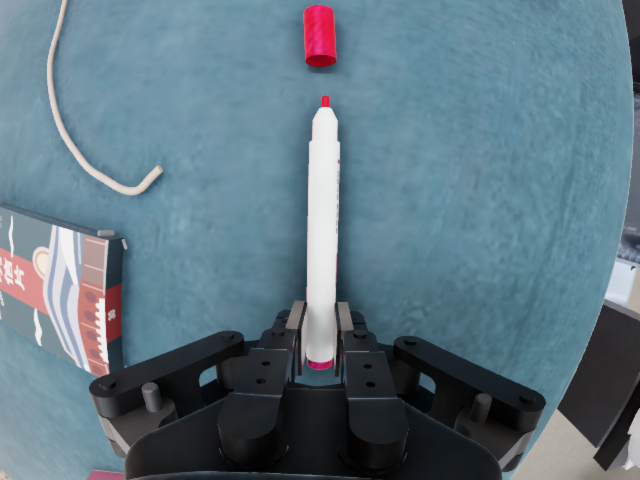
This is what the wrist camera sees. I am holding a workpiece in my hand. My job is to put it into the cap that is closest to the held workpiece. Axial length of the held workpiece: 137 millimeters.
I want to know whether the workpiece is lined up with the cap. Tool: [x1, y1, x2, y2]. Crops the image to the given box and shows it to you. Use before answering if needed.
[250, 50, 370, 170]
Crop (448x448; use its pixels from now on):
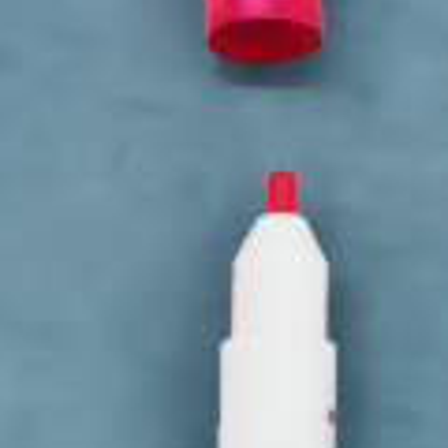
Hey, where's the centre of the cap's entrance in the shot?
(264, 42)
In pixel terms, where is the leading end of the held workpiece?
(282, 170)
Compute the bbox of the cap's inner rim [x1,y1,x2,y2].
[214, 21, 315, 61]
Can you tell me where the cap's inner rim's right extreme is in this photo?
(316, 40)
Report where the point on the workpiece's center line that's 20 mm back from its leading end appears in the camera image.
(279, 315)
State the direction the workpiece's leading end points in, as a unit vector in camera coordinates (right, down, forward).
[0.02, -0.99, -0.11]
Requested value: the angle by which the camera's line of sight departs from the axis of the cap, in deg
65
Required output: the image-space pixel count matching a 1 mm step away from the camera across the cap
3.0
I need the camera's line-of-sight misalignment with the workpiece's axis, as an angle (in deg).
70
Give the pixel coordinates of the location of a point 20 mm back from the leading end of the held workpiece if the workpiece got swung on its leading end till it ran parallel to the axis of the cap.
(288, 316)
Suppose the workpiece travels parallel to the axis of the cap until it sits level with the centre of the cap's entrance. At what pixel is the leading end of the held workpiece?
(276, 41)
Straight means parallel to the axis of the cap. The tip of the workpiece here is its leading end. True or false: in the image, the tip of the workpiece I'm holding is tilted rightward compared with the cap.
True
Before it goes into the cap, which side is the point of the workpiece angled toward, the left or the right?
It's angled toward the right.
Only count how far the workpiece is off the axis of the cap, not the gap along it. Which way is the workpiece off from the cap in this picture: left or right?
right
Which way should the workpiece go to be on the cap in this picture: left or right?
left
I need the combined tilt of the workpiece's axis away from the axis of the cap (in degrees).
4
